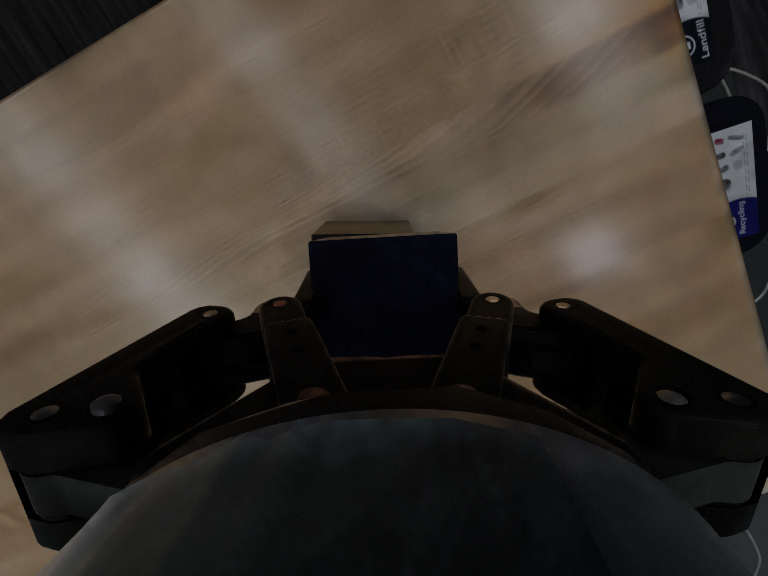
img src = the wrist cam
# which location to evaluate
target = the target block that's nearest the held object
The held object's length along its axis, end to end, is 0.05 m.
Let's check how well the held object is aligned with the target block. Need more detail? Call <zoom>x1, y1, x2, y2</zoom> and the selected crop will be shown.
<zoom>230, 110, 510, 390</zoom>
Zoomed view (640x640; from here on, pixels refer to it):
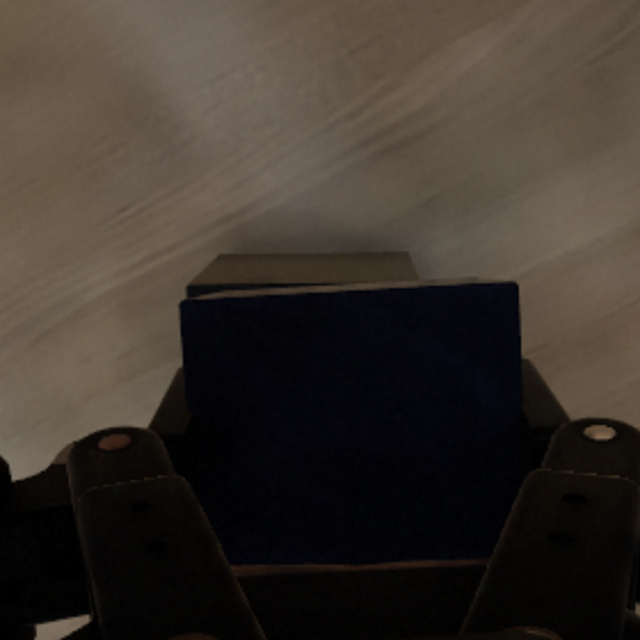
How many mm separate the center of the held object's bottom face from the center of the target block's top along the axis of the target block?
81 mm
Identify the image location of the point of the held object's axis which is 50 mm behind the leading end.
[356, 459]
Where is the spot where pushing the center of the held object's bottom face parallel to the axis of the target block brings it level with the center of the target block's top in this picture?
[357, 327]
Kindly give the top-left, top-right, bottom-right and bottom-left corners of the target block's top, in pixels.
[183, 284], [423, 281], [421, 504], [197, 506]
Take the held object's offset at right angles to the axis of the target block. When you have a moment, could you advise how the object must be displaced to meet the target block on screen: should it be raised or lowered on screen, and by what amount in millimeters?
Lowered, 21 mm
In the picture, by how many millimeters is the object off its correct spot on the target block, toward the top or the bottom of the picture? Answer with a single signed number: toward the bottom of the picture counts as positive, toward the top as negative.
-21 mm
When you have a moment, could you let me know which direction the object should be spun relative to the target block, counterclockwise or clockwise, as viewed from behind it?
Clockwise
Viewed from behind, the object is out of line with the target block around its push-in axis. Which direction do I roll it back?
Clockwise
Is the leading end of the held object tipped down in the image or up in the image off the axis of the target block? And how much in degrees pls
down, 8°
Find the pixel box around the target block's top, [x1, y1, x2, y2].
[183, 281, 423, 506]
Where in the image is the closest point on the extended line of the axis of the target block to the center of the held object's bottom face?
[285, 504]
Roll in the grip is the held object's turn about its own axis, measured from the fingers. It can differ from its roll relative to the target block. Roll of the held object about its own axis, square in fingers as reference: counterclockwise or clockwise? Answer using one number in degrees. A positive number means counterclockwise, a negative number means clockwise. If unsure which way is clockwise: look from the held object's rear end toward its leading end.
2
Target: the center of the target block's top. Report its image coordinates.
[306, 397]
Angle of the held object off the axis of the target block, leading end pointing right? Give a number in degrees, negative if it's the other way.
0
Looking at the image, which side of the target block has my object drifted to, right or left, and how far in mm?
Right, 15 mm
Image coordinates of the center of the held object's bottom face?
[356, 408]
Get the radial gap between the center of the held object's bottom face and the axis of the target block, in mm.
25 mm
